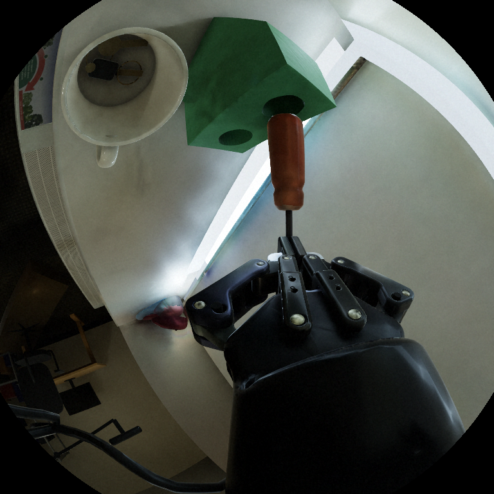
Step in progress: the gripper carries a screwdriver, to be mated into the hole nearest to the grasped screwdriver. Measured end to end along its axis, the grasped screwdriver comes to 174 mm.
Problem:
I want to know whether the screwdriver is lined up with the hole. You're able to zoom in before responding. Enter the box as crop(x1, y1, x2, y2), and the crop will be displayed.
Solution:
crop(200, 40, 390, 230)
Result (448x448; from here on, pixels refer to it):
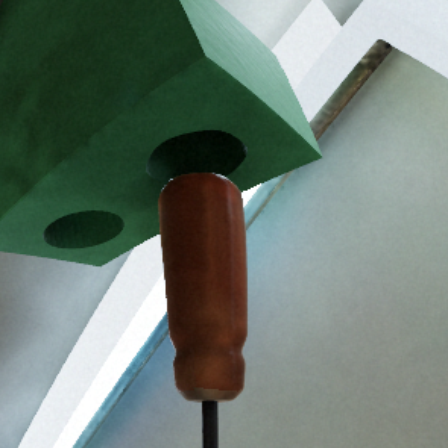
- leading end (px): (199, 189)
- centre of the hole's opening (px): (196, 160)
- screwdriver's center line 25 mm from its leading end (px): (203, 244)
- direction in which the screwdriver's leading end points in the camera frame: [-0.01, -0.99, -0.11]
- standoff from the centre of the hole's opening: 4 mm
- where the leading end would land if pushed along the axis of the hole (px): (197, 181)
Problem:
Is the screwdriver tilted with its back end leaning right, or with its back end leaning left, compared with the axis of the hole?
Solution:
left
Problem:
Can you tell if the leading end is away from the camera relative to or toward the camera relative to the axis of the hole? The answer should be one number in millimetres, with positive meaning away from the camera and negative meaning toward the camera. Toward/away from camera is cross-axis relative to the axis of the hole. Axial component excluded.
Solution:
16
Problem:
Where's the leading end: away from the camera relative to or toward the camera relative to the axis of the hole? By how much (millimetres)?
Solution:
16 mm away
